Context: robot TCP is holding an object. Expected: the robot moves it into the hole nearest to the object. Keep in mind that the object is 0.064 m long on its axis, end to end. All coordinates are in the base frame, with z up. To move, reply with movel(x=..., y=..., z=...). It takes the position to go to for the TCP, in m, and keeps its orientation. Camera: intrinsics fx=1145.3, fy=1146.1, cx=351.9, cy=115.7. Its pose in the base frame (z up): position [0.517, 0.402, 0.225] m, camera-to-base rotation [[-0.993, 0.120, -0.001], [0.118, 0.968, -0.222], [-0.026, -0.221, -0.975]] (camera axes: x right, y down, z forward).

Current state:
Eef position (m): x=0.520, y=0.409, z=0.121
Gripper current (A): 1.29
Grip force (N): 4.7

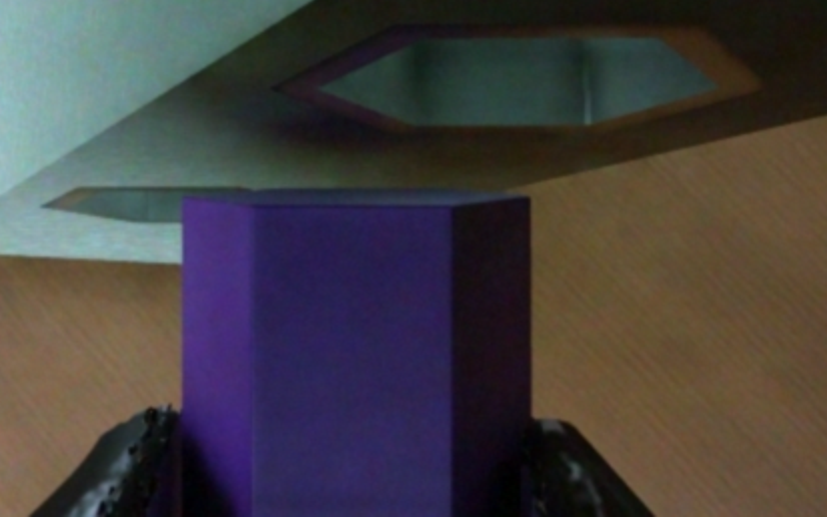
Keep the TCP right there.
movel(x=0.520, y=0.409, z=0.121)
